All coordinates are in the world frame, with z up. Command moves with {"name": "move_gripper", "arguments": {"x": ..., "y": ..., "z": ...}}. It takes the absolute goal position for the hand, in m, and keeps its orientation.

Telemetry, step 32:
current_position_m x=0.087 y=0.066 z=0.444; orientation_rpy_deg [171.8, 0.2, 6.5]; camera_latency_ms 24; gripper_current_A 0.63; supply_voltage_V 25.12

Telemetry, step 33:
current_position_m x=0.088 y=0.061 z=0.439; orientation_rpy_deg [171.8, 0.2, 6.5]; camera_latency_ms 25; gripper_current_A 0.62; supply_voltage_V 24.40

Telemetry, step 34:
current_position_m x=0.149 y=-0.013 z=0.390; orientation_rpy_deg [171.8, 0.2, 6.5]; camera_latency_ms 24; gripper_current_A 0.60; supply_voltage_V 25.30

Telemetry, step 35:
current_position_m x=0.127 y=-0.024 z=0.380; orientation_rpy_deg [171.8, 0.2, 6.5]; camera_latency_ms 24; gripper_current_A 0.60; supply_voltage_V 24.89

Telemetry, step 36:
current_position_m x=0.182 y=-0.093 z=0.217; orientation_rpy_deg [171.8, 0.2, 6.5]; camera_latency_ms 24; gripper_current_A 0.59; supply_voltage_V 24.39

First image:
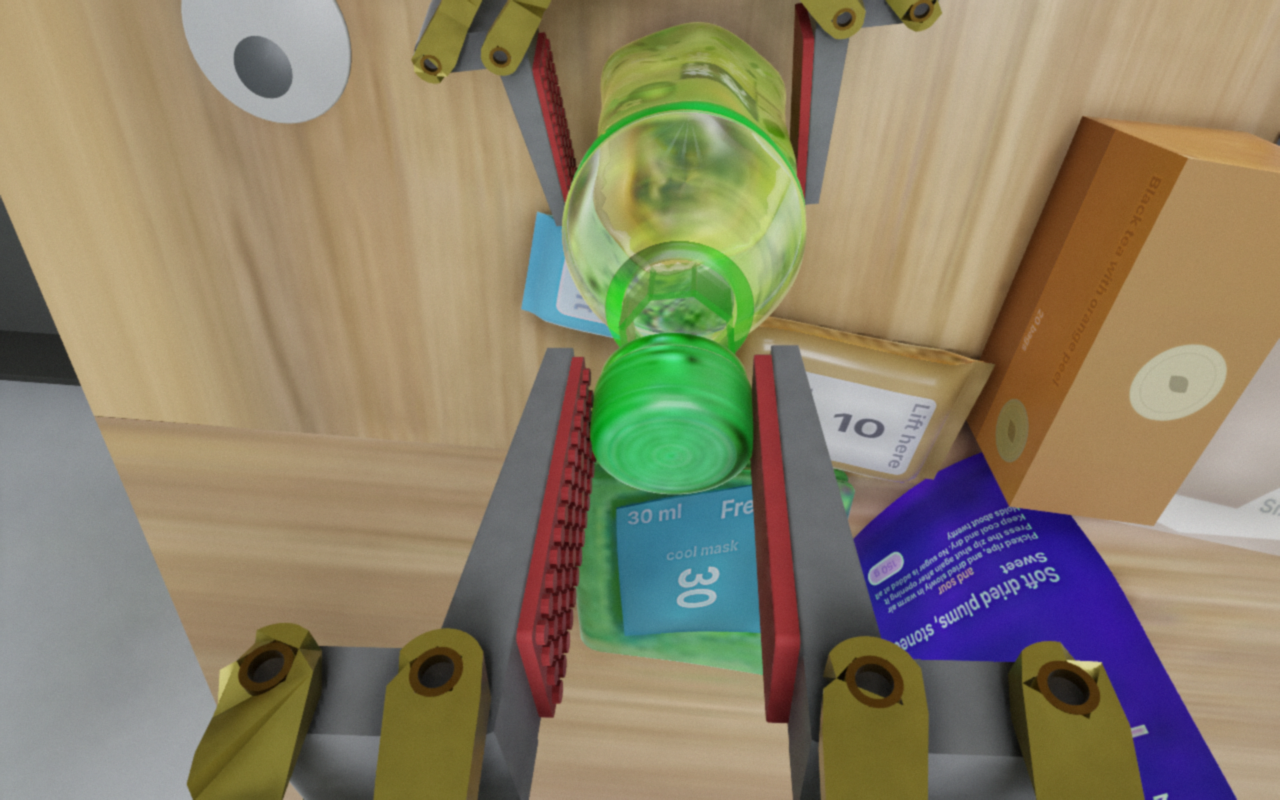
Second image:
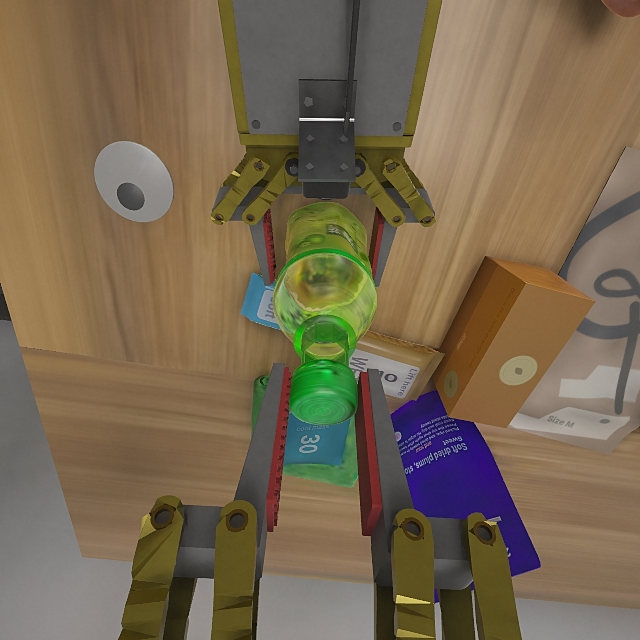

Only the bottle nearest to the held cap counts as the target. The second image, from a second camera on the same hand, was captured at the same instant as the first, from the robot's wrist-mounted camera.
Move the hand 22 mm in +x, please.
{"name": "move_gripper", "arguments": {"x": 0.204, "y": -0.093, "z": 0.217}}
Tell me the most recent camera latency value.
24 ms
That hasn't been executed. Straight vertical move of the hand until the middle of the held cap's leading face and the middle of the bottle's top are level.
{"name": "move_gripper", "arguments": {"x": 0.182, "y": -0.093, "z": 0.206}}
